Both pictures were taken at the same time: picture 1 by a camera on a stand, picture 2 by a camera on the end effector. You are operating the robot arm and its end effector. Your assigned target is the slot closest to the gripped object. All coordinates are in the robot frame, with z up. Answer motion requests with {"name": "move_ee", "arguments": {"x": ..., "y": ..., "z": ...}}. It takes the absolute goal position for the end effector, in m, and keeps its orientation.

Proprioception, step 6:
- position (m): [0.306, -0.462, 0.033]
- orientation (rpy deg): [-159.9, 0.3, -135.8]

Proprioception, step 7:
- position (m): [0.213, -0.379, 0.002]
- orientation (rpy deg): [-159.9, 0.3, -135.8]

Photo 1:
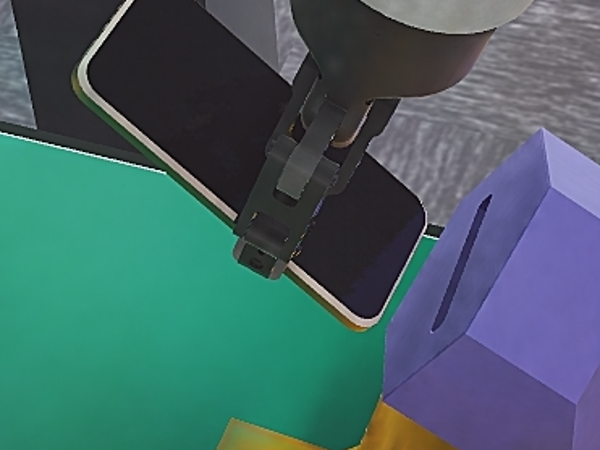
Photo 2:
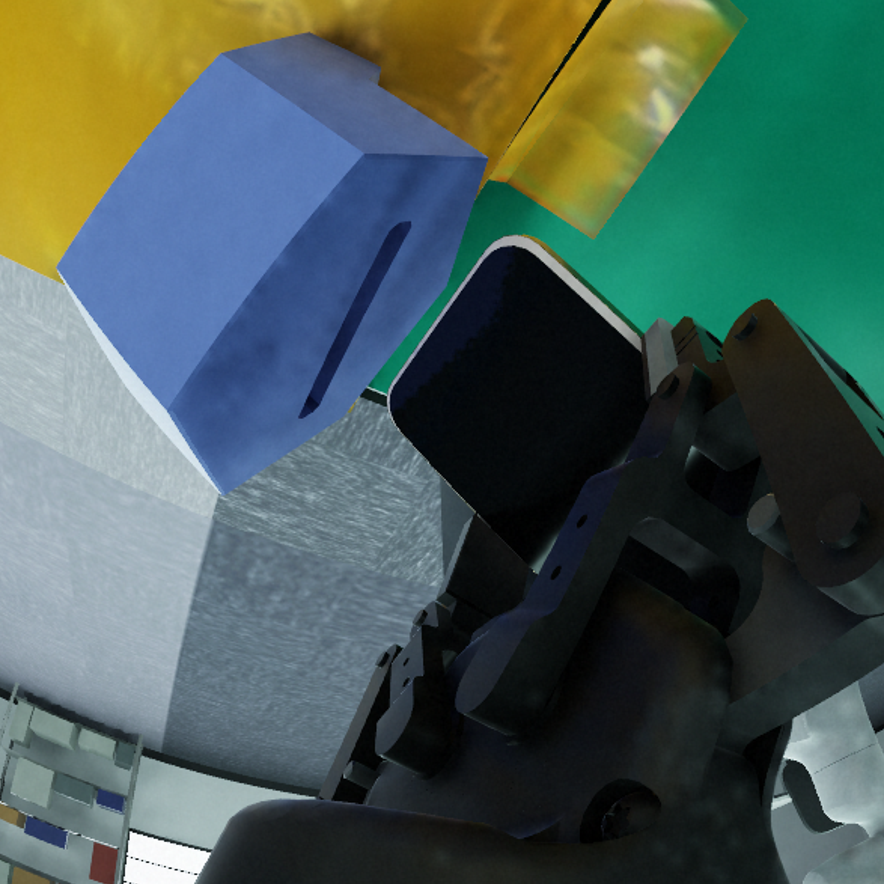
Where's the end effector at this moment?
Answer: [0.213, -0.379, 0.002]
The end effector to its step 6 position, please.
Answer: {"name": "move_ee", "arguments": {"x": 0.306, "y": -0.462, "z": 0.033}}
